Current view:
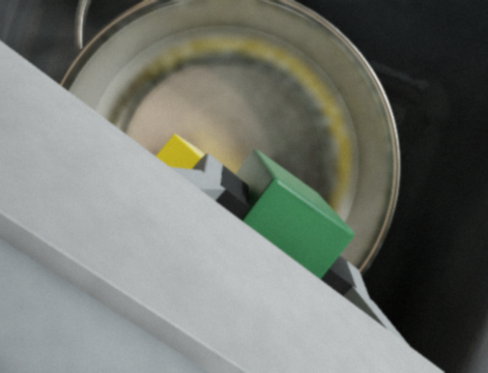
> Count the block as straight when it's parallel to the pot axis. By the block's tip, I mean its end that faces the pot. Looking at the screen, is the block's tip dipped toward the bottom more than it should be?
No
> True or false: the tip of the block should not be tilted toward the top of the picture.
True
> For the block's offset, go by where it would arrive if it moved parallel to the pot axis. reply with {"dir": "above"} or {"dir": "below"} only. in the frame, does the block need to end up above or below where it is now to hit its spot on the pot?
{"dir": "above"}
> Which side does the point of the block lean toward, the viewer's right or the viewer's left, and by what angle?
The viewer's left, 5°
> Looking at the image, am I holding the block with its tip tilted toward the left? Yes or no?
Yes
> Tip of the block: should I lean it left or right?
Right.
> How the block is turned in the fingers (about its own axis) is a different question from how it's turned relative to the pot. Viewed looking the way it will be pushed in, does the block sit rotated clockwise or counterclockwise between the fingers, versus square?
counterclockwise
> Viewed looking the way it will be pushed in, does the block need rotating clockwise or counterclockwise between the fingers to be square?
clockwise
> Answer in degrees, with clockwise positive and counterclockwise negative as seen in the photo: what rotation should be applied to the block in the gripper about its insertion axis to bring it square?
+3°
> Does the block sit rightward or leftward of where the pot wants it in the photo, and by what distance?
Rightward, 9.4 mm
